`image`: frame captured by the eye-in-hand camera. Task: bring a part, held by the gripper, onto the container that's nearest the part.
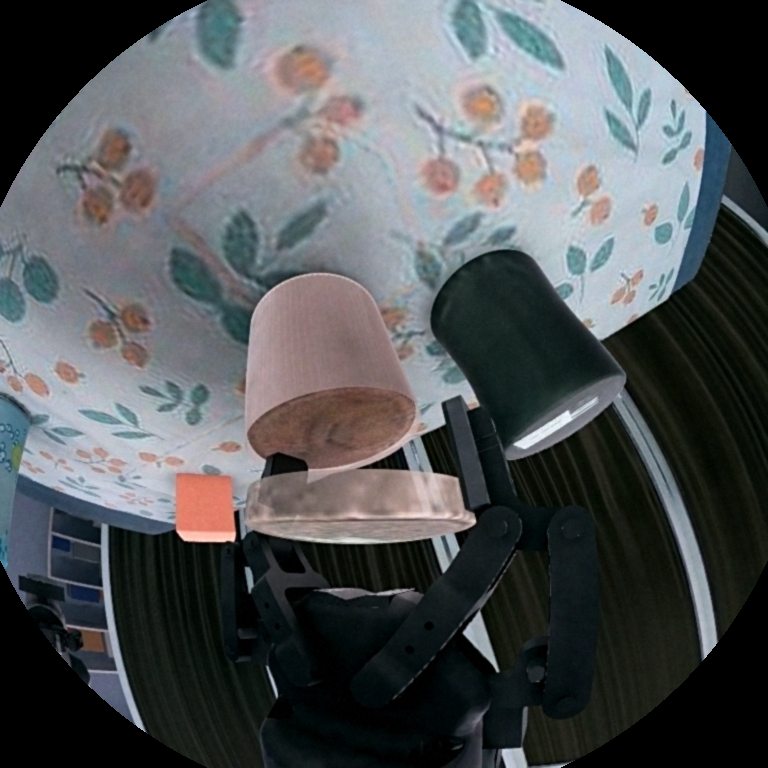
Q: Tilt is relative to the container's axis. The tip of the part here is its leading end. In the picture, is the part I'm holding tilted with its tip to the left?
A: No
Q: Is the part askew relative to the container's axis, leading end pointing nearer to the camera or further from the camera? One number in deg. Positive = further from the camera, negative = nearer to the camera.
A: -1
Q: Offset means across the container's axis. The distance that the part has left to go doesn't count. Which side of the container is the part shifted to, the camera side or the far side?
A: The camera side, 7.6 mm.
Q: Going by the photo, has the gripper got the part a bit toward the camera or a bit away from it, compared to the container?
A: A bit toward the camera, 7.6 mm.
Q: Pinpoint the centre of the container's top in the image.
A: x=334, y=436
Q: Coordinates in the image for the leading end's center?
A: x=360, y=504
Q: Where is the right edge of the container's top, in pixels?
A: x=415, y=419
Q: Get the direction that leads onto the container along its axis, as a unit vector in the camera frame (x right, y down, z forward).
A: [-0.26, -0.78, 0.57]
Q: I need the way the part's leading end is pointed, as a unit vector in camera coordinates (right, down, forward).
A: [-0.04, -0.81, 0.58]
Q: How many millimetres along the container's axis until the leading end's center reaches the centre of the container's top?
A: 33.4 mm
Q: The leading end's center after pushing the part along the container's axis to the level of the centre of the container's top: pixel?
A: x=342, y=426
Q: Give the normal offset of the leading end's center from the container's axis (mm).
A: 8.7 mm
